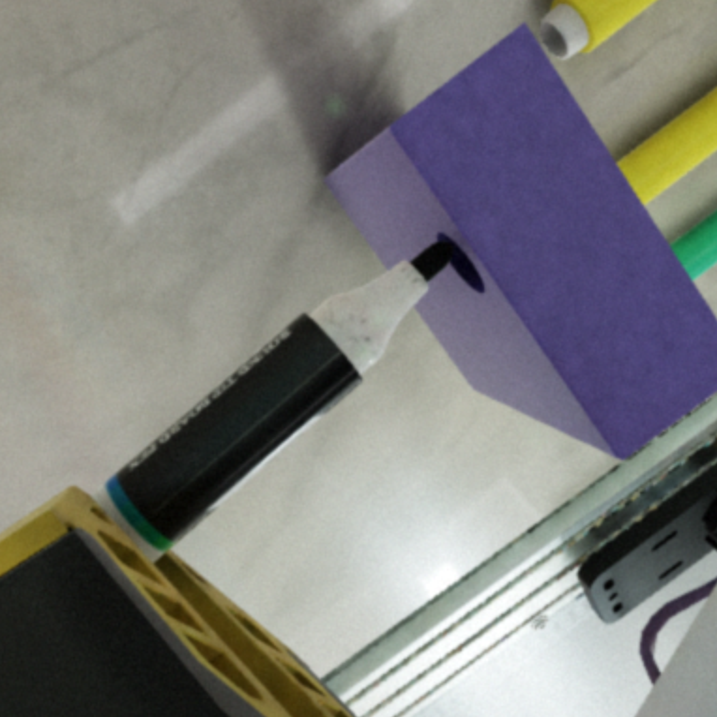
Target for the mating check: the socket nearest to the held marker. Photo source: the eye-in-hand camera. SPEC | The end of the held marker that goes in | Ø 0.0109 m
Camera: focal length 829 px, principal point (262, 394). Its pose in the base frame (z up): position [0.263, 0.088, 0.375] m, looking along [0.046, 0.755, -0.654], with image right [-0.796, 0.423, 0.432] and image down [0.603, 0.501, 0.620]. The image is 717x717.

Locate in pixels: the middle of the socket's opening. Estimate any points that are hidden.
(460, 263)
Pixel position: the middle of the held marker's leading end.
(451, 244)
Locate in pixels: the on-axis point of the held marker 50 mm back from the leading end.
(224, 439)
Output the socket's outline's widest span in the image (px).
75 px
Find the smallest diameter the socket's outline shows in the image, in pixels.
18 px
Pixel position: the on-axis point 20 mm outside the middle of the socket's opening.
(368, 332)
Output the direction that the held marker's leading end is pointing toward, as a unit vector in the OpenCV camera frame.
[0.76, -0.65, -0.03]
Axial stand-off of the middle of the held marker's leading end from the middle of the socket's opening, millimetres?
1.0 mm
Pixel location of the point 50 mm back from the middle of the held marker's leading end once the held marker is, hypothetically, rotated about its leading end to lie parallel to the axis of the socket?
(213, 424)
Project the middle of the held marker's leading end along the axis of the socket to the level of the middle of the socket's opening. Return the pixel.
(455, 240)
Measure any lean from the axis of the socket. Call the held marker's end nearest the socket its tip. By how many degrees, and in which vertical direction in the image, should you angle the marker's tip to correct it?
4° down
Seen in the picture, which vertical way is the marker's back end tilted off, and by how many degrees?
Down, 4°
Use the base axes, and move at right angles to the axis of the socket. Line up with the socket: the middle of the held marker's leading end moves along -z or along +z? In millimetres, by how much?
-z, 1.8 mm
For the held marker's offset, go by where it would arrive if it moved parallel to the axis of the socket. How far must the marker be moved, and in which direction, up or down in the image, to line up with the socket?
3.5 mm down
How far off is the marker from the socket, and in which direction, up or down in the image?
3.5 mm up
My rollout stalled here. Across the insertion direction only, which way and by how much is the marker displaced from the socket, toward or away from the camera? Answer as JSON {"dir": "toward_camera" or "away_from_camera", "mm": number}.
{"dir": "toward_camera", "mm": 6.8}
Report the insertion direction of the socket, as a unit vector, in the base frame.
[-1.00, 0.00, 0.00]
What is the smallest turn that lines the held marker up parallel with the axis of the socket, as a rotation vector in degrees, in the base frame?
[0, 3, -2]
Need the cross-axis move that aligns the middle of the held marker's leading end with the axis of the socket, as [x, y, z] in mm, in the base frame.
[0.0, 7.4, -1.8]
